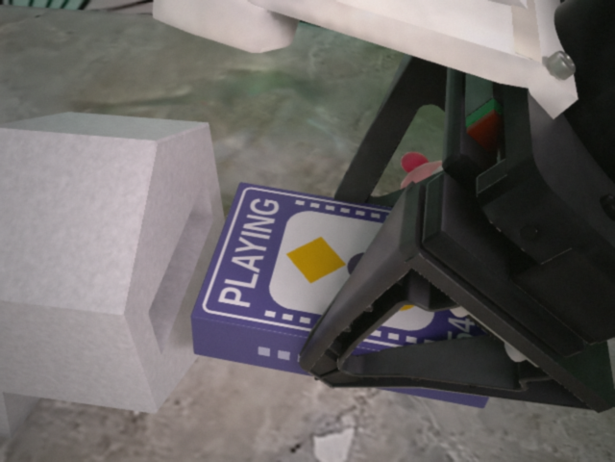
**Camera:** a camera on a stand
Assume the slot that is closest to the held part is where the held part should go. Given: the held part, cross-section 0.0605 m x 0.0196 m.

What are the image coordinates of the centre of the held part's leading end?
[217, 262]

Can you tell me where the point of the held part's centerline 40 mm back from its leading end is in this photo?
[337, 283]

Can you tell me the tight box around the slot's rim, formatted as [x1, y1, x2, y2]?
[147, 176, 213, 355]

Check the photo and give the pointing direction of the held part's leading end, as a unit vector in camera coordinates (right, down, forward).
[-0.98, -0.17, 0.07]

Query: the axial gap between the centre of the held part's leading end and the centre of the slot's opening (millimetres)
12.4 mm

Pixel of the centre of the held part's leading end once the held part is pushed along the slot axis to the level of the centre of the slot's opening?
[181, 258]

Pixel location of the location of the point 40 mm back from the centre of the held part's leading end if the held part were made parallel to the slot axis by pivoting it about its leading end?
[338, 275]

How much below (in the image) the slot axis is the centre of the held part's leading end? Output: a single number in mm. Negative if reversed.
-0.5

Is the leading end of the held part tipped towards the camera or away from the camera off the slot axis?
towards

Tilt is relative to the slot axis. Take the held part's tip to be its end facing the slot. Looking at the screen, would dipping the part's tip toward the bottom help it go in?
Yes

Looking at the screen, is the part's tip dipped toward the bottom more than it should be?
No

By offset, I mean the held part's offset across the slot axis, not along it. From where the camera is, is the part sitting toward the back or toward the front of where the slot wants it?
front
